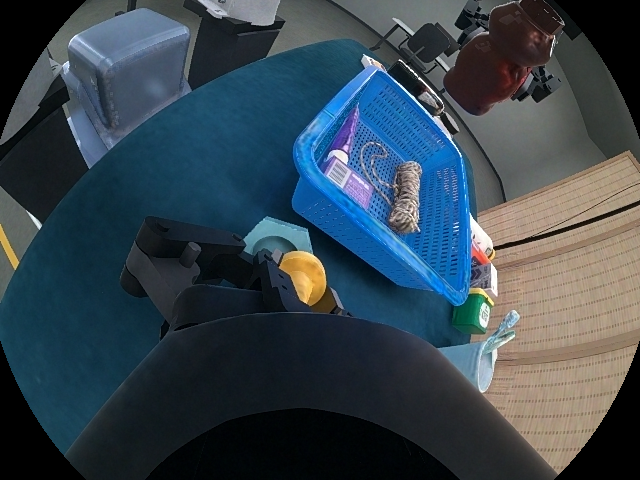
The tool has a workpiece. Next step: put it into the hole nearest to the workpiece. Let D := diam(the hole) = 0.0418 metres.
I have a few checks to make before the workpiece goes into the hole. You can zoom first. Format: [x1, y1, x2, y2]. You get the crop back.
[170, 180, 350, 360]
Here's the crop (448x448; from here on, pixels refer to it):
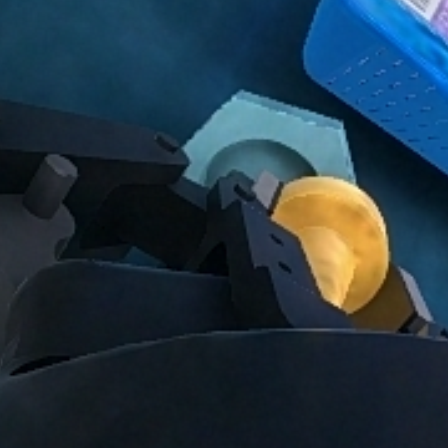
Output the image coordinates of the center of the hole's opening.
(259, 204)
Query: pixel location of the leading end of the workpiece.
(320, 237)
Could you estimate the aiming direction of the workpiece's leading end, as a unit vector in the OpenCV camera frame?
[-0.03, -0.21, 0.98]
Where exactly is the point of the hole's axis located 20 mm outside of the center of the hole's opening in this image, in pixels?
(248, 226)
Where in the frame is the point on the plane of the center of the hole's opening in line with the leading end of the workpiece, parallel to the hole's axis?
(322, 225)
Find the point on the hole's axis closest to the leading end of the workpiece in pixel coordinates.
(254, 214)
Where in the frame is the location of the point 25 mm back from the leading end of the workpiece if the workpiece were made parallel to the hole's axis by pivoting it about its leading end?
(314, 273)
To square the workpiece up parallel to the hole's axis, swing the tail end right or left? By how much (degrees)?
0.0°
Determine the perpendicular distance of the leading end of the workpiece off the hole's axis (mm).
20.9 mm
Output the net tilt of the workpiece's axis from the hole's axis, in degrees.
1.3°
